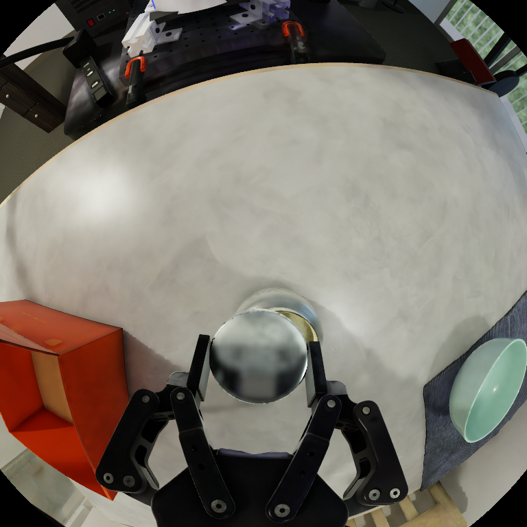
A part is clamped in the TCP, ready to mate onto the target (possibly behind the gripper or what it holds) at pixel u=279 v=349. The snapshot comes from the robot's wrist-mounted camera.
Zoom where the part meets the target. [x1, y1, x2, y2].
[160, 260, 360, 460]
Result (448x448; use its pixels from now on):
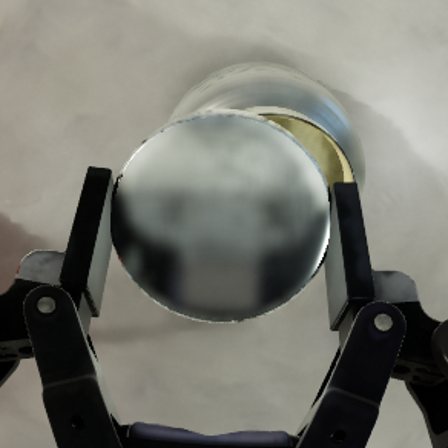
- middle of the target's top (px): (267, 201)
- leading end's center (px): (221, 213)
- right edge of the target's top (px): (357, 189)
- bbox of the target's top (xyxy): [175, 113, 355, 279]
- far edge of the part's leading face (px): (232, 306)
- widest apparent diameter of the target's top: 182 px
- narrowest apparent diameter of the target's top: 165 px
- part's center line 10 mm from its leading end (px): (221, 222)
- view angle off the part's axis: 15.3 degrees
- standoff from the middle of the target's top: 11 mm
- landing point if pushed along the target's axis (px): (222, 200)
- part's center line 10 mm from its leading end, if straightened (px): (221, 226)
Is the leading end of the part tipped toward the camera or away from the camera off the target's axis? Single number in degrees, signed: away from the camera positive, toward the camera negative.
6.8
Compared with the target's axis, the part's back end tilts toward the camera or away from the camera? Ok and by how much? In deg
6.8 degrees toward
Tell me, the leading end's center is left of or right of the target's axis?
left
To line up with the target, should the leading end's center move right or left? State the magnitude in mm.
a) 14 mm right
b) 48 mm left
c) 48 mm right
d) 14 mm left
a
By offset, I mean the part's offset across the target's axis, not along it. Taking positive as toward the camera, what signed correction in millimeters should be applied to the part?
-2 mm
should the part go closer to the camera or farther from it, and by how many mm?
farther from the camera, 2 mm
